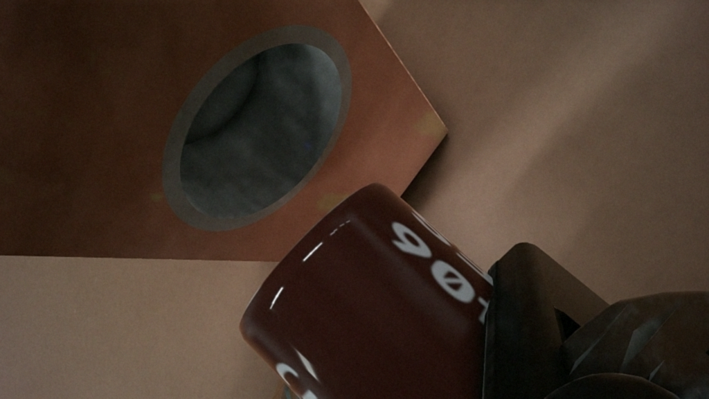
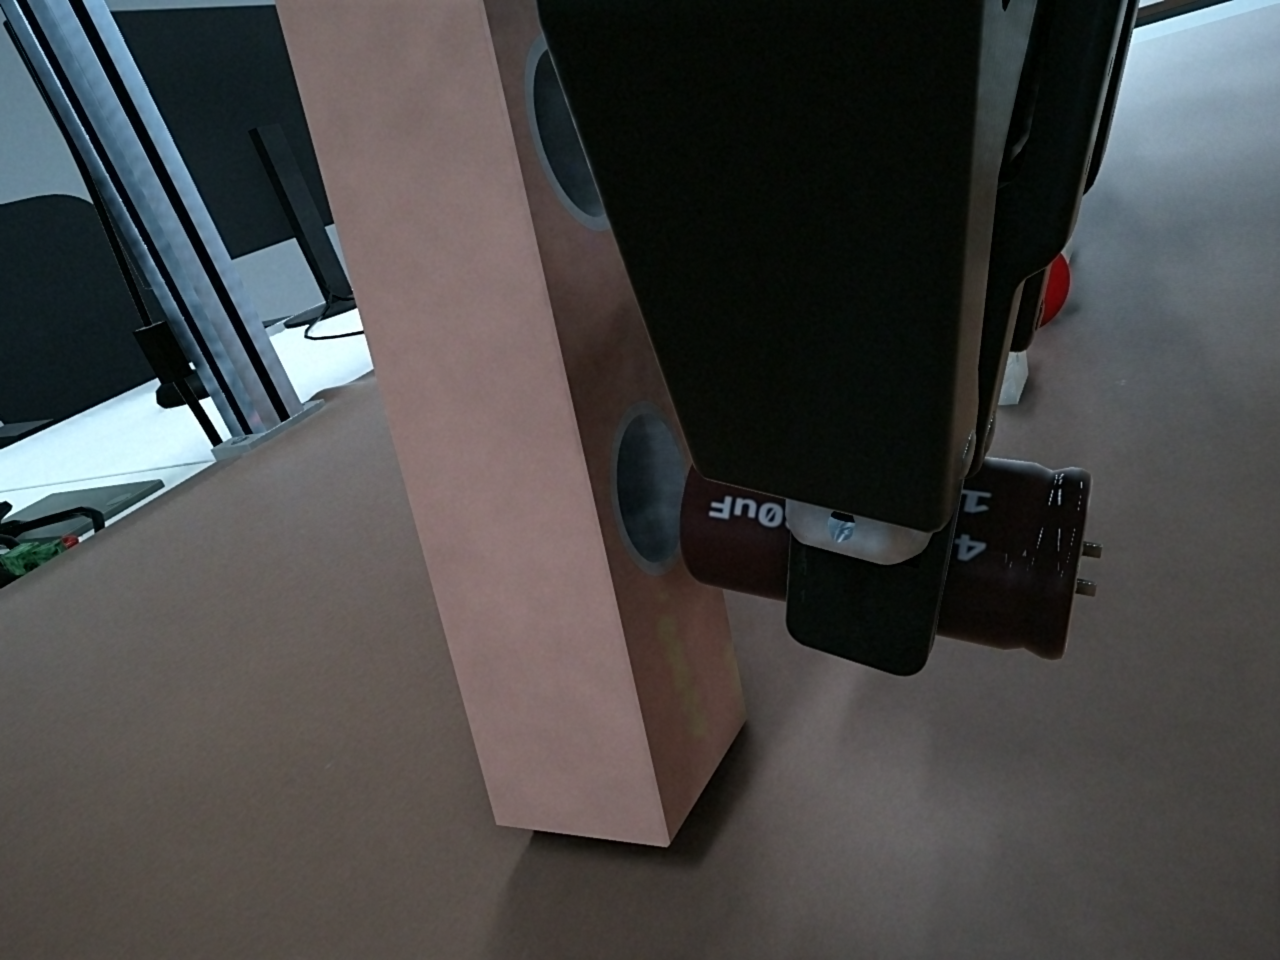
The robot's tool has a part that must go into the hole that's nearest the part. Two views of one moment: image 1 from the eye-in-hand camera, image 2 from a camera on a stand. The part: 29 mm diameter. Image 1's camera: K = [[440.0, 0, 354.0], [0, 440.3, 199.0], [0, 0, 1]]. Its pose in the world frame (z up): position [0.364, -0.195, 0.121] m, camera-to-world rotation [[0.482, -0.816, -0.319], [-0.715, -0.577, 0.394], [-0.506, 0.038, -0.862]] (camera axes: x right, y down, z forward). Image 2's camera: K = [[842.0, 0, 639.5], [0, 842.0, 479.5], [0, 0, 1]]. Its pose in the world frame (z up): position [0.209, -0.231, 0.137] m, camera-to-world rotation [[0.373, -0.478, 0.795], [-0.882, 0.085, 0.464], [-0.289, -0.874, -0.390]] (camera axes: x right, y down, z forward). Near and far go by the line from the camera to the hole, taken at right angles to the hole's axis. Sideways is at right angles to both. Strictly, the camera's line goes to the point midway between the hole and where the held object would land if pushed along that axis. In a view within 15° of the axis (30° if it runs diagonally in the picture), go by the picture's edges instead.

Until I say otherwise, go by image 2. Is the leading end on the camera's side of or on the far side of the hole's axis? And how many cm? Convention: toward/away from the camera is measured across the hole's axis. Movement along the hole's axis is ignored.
0.9 cm to the camera's side

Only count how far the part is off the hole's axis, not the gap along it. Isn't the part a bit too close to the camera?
Yes

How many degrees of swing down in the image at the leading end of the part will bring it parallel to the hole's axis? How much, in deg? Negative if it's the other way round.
13

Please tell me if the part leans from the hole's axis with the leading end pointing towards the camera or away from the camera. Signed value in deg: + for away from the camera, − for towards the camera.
1

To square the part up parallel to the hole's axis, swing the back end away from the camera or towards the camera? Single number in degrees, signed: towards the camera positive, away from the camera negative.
-1

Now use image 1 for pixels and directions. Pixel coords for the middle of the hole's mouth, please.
[271, 139]

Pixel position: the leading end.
[312, 254]

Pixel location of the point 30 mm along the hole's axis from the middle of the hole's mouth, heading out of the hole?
[424, 264]

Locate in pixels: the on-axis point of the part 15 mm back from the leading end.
[390, 328]

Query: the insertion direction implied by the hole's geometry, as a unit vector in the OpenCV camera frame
[-0.71, -0.58, 0.39]

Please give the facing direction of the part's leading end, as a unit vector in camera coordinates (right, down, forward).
[-0.73, -0.65, 0.19]

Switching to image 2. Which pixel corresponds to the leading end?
[712, 504]

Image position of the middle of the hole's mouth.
[653, 487]

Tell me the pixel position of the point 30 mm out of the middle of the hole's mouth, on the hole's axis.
[798, 474]

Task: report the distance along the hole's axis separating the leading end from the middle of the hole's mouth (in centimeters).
1.6

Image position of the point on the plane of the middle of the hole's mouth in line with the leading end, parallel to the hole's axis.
[635, 510]

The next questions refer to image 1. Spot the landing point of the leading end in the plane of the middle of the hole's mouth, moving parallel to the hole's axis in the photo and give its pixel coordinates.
[243, 191]
